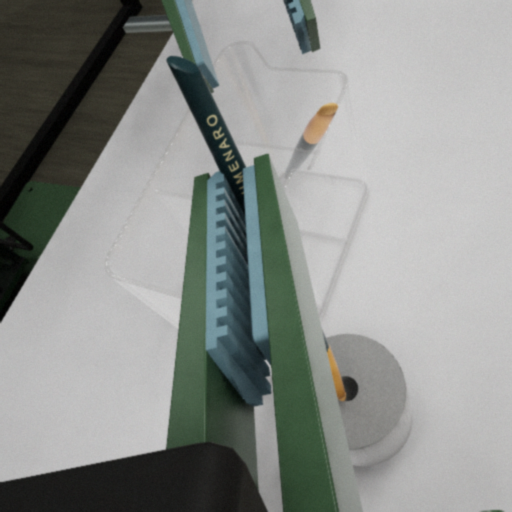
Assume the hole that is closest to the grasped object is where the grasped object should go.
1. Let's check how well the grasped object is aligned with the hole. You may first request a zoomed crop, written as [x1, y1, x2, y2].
[300, 350, 400, 450]
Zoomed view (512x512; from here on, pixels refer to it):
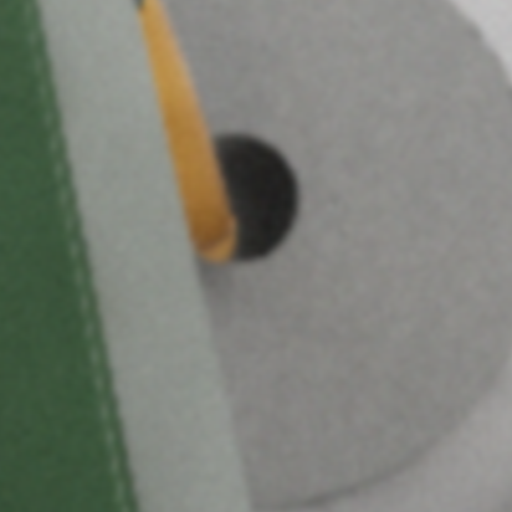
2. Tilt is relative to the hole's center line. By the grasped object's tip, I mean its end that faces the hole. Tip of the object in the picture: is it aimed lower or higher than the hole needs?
lower
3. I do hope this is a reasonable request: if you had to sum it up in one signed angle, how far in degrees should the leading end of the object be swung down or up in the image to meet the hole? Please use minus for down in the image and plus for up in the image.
+11°
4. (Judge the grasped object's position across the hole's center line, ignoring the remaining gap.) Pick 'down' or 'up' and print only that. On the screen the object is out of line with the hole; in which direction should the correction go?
up
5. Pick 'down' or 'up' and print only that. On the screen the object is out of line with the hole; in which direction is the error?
down
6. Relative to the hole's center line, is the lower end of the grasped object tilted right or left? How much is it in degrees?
Right, 1 degree
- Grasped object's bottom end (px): [224, 261]
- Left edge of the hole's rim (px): [169, 203]
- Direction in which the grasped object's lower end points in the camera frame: [0.32, 0.63, 0.71]
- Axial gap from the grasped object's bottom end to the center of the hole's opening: 0 mm
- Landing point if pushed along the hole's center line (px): [225, 262]
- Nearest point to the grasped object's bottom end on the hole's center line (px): [233, 196]
